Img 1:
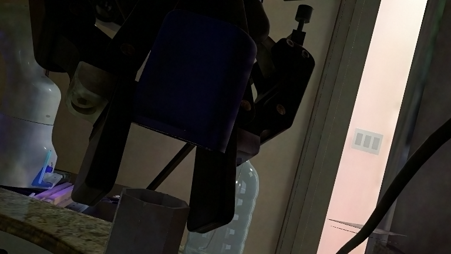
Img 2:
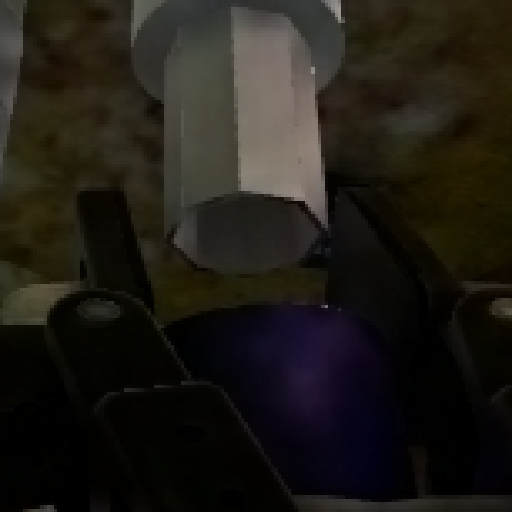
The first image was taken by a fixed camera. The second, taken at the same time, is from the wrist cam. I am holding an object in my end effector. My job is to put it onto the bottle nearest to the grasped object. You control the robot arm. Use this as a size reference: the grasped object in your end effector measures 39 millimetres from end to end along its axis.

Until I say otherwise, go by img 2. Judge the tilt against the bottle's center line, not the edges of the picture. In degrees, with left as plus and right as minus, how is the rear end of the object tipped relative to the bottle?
-4°
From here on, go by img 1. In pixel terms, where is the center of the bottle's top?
(156, 197)
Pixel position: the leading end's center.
(174, 137)
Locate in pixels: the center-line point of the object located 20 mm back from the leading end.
(194, 82)
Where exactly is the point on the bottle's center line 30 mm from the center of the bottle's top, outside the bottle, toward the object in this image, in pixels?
(181, 110)
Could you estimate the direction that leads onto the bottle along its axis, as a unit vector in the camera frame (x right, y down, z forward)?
[-0.27, 0.96, -0.06]
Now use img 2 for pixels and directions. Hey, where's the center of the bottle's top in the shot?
(245, 237)
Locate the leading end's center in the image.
(254, 364)
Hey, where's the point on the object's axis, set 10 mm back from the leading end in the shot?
(264, 432)
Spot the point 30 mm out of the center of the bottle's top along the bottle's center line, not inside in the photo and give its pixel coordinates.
(255, 427)
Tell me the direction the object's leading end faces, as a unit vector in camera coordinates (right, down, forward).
[0.01, -0.81, 0.59]
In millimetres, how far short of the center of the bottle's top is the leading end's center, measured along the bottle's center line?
21 mm
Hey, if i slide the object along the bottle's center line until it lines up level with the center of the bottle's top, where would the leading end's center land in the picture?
(248, 237)
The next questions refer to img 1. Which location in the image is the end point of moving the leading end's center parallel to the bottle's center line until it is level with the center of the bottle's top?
(157, 197)
